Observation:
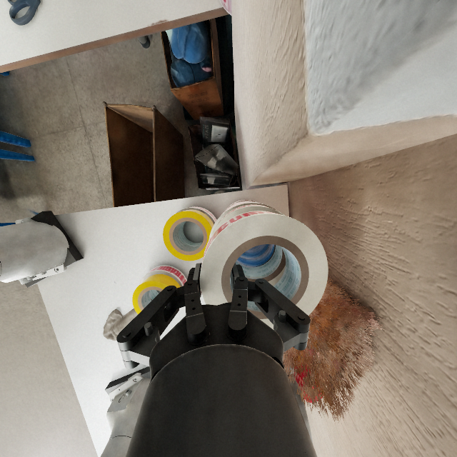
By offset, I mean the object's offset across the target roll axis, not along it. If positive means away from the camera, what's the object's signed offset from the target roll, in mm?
+4.2 mm

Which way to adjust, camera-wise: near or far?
Near.

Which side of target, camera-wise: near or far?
Far.

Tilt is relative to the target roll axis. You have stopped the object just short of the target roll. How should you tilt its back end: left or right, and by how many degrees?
Left, 7.2°

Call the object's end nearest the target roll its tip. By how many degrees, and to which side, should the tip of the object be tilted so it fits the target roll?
7.2° to the right
